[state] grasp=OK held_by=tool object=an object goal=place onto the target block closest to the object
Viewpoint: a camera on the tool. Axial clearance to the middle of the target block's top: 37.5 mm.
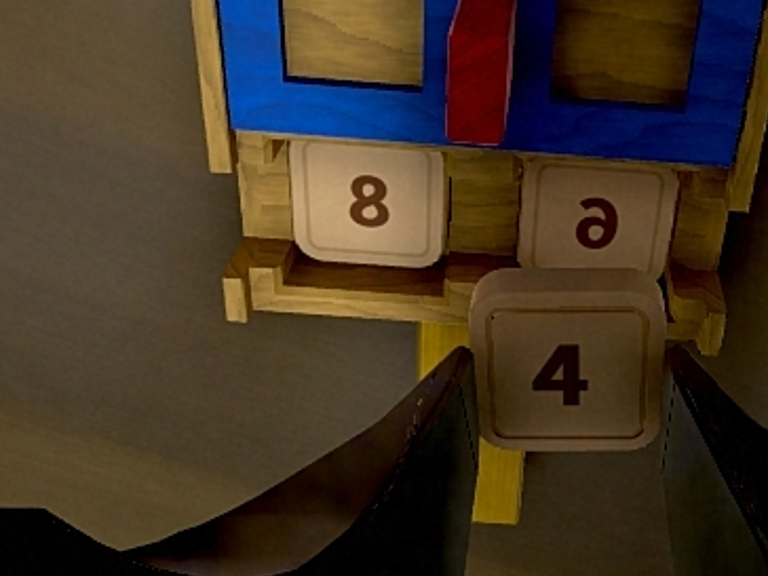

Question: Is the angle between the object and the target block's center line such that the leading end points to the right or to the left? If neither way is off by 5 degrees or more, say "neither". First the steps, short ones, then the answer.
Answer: Leading end at (567, 347)
10 mm back along its center line: (567, 385)
If it were straight, that would be at (567, 389)
The difference has a component of 0.3 px to the left
At about 7.0 px/mm, that's 0.3 / 7.0 = 0.0 mm
Its back end leans asin(0.0 / 10) = 0° that way
=> neither
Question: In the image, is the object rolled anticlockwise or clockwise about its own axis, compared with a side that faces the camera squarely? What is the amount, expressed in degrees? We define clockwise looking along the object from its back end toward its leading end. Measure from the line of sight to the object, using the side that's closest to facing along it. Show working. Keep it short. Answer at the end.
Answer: Across its leading end, its midline runs from (475, 347) to (660, 347)
Square to the camera, that would run from (475, 346) to (660, 348)
So it's rolled about 1° anticlockwise
=> anticlockwise, 1 degree
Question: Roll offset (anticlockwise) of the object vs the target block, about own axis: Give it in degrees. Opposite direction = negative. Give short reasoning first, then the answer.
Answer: Across its leading end, its midline runs from (475, 347) to (660, 347)
Matched to the target block, that would run from (475, 340) to (659, 354)
So it's rolled about 5° anticlockwise
=> +5
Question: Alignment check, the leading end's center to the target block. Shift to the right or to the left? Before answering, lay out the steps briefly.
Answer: Leading end at (567, 347), target block at (596, 223)
Gap along the axis ≈ 37.5 mm
Pushed straight on, it lands at (567, 224)
Its miss has a component of 28.2 px to the left
Scale that way ≈ 5.46 px/mm
Offset = 28.2 / 5.46 = 5.2 mm
=> right
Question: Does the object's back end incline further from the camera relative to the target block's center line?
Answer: no
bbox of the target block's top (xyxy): [514, 147, 683, 292]
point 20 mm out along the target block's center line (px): (598, 282)
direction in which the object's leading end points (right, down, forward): [0.02, -0.47, 0.89]
